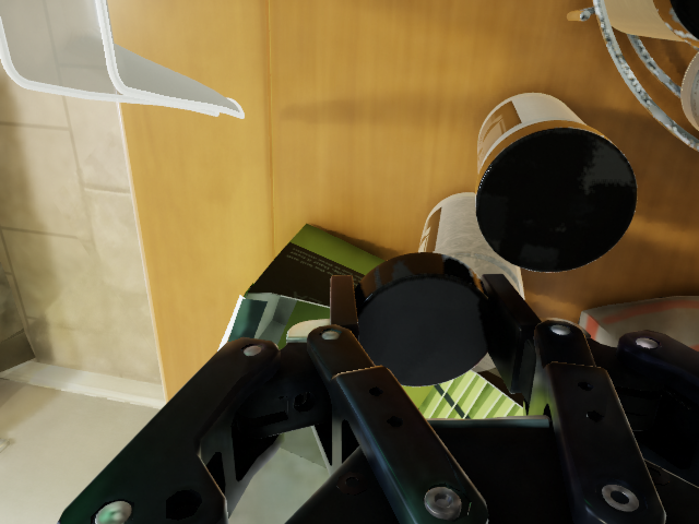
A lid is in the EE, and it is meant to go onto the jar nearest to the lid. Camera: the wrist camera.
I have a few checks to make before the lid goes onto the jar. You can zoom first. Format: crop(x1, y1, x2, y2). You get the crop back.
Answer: crop(230, 140, 580, 490)
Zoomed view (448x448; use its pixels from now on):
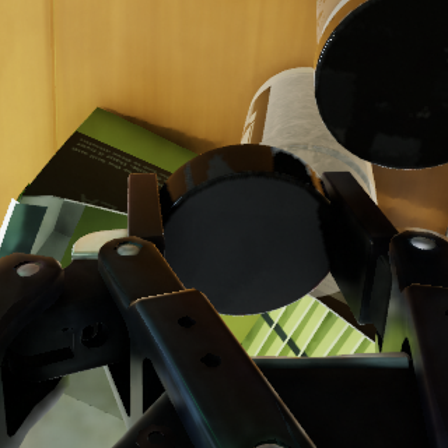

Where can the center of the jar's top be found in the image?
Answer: (301, 211)

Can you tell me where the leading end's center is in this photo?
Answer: (240, 218)

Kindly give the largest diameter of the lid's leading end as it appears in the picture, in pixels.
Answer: 178 px

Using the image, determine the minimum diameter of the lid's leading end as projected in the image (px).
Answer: 138 px

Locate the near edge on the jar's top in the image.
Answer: (309, 145)

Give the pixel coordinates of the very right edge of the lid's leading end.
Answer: (328, 215)

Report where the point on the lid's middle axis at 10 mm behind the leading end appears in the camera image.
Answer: (245, 243)

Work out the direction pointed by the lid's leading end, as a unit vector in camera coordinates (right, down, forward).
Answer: [-0.02, -0.54, 0.84]

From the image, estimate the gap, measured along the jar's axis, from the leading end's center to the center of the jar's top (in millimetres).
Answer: 24.0 mm

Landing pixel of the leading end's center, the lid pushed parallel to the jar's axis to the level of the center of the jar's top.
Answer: (248, 175)

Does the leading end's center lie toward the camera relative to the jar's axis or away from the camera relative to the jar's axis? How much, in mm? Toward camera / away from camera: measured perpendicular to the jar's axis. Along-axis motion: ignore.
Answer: toward, 9.7 mm

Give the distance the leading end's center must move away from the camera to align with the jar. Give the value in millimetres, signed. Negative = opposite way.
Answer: 9.7

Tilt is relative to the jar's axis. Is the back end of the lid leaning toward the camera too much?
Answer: No

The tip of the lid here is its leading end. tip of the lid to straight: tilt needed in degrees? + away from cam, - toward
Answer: +7°

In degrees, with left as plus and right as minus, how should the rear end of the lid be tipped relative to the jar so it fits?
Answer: +13°

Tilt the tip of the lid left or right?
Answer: Right
